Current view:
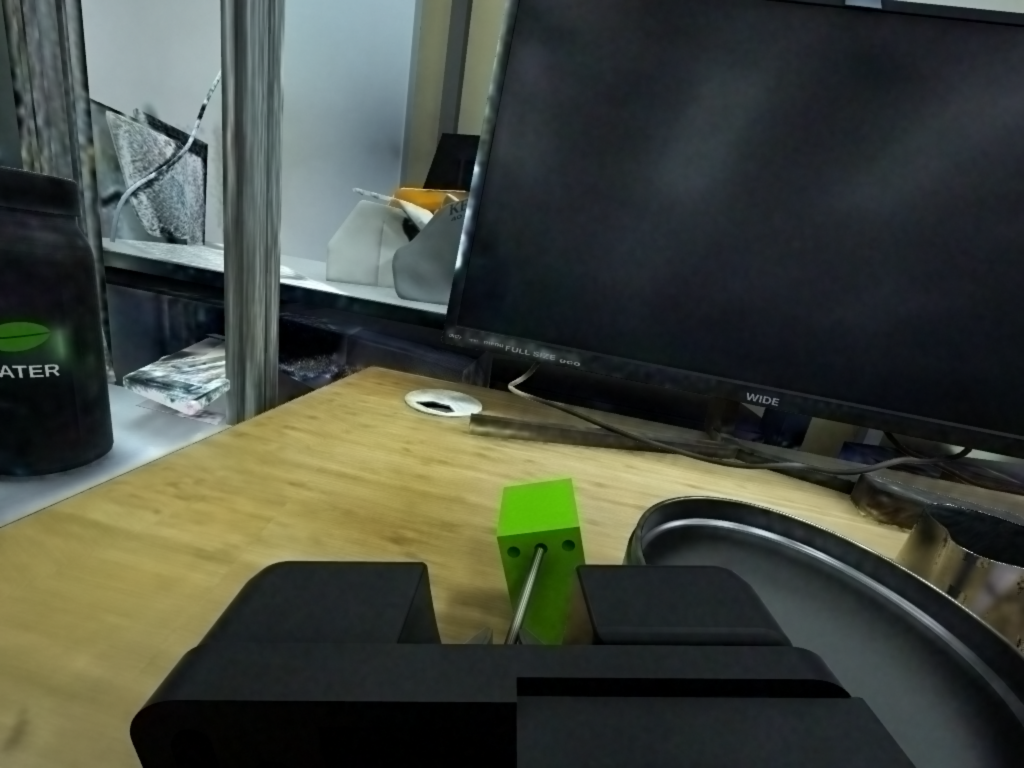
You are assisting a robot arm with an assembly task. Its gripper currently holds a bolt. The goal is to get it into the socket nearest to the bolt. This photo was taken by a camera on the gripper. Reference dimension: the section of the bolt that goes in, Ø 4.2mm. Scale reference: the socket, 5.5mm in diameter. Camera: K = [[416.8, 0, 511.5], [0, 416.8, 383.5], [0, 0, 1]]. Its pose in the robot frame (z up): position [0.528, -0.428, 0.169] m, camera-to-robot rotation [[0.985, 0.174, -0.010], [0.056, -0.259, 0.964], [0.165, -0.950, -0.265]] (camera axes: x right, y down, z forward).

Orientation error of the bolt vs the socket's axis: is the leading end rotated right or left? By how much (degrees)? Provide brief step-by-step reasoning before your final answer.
Leading end at (540, 549)
30 mm back along its center line: (518, 618)
If it were straight, that would be at (541, 604)
The difference has a component of 23.4 px left
At about 2.84 px/mm, that's 23.4 / 2.84 = 8.2 mm
Its tail end leans asin(8.2 / 30) = 16° that way, so its leading end points right
=> Right, 16°
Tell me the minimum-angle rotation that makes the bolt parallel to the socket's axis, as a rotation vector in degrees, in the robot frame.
[-19, 0, 13]
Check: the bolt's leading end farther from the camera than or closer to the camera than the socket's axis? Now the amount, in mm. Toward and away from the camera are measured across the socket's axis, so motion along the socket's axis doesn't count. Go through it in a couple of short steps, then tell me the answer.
Leading end at (540, 549), socket at (540, 548)
Gap along the axis ≈ 0.7 mm
Pushed straight in, it lands at (540, 548)
Its miss has a component of 0.7 px closer to the camera
Scale that way ≈ 2.07 px/mm
Offset = 0.7 / 2.07 = 0.3 mm
=> Closer, 0.3 mm
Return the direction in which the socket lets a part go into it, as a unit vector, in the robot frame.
[0.00, 1.00, 0.00]
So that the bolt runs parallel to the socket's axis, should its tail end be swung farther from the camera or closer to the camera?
Closer
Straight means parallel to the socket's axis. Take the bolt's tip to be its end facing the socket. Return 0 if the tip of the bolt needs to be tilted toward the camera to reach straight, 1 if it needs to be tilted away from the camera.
1
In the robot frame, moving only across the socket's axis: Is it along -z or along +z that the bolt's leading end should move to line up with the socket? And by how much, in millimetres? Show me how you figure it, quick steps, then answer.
Move right ≈ 0.3 mm, along [0.98, 0.00, 0.20]
Move farther from the camera ≈ 0.3 mm, along [0.20, 0.00, -0.98]
z: 0.3 × 0.2 + 0.3 × -0.98 = -0.2 mm
=> -z, 0.2 mm
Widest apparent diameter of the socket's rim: 13 px
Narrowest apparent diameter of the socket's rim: 11 px
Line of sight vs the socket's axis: 37°
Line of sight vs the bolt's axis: 55°
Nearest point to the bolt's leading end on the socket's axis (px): (540, 549)
